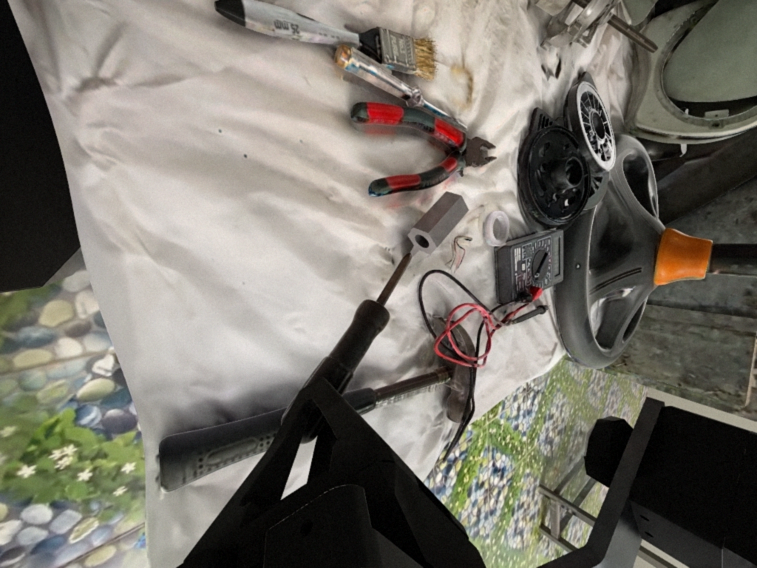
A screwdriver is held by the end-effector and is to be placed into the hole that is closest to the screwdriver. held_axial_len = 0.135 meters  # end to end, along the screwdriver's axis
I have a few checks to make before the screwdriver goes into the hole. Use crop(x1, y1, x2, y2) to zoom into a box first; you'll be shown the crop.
crop(360, 200, 460, 300)
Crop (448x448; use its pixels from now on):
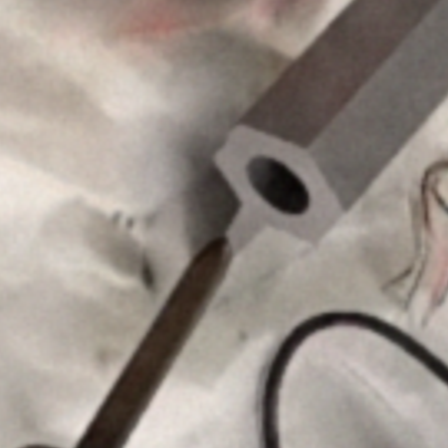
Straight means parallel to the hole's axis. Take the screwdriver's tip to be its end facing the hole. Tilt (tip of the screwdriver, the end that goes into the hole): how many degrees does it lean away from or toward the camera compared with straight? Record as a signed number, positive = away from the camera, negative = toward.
7.8°
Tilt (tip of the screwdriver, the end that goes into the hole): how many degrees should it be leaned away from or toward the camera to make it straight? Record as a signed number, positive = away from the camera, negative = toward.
-7.8°
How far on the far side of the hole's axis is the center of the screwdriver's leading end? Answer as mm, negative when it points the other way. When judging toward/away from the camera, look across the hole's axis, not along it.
-3.8
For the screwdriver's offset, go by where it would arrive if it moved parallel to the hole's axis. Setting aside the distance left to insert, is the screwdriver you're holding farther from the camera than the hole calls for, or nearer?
Nearer
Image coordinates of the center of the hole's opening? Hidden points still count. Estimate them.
[277, 185]
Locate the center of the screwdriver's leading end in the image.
[227, 238]
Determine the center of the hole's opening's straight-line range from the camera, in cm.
22.9 cm
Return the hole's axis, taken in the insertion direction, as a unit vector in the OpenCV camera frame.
[0.62, -0.69, 0.37]
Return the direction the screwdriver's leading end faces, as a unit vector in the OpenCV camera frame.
[0.48, -0.72, 0.49]
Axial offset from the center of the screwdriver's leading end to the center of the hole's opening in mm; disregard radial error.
15.9 mm
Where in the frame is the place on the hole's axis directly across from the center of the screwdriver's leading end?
[220, 248]
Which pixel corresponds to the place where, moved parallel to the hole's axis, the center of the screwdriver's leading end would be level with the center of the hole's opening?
[284, 174]
